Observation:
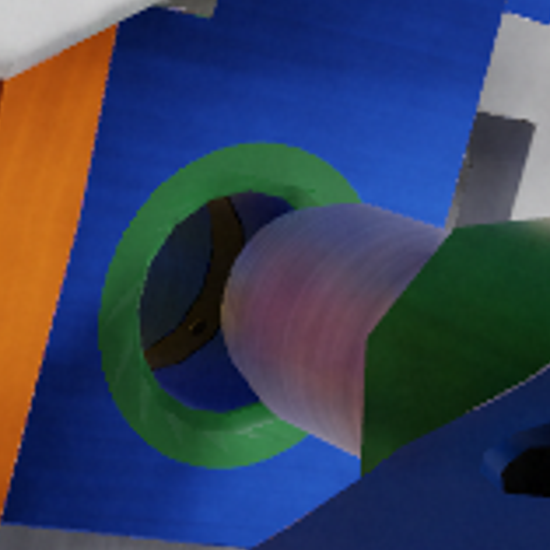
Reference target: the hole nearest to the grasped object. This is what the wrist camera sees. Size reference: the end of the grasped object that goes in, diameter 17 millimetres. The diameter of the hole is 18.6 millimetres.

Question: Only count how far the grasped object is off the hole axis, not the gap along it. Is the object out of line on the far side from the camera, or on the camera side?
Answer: On the camera side, 4.4 mm.
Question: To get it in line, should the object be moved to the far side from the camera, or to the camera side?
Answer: To the far side from the camera, 4.4 mm.
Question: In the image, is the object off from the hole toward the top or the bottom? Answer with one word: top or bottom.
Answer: top
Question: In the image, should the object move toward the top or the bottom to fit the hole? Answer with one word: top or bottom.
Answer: bottom
